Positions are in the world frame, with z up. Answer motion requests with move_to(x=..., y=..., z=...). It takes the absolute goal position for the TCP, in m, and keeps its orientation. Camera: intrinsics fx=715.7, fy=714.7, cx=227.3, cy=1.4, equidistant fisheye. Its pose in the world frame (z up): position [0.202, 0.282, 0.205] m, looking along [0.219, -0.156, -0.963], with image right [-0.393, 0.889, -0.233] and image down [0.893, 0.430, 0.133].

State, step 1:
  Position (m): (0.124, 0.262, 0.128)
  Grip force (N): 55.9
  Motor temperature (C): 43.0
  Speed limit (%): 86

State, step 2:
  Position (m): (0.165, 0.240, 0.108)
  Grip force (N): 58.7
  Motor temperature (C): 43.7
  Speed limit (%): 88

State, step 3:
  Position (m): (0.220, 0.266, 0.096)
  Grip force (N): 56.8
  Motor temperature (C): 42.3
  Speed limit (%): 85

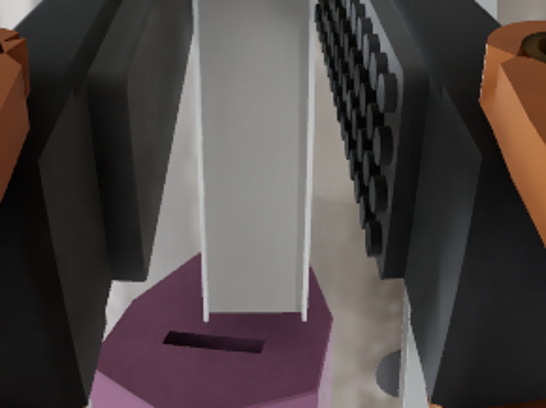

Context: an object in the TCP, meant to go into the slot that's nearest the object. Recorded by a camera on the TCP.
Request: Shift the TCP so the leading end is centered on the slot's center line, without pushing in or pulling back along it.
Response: move_to(x=0.224, y=0.257, z=0.092)
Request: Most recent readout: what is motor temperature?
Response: 42.3 C
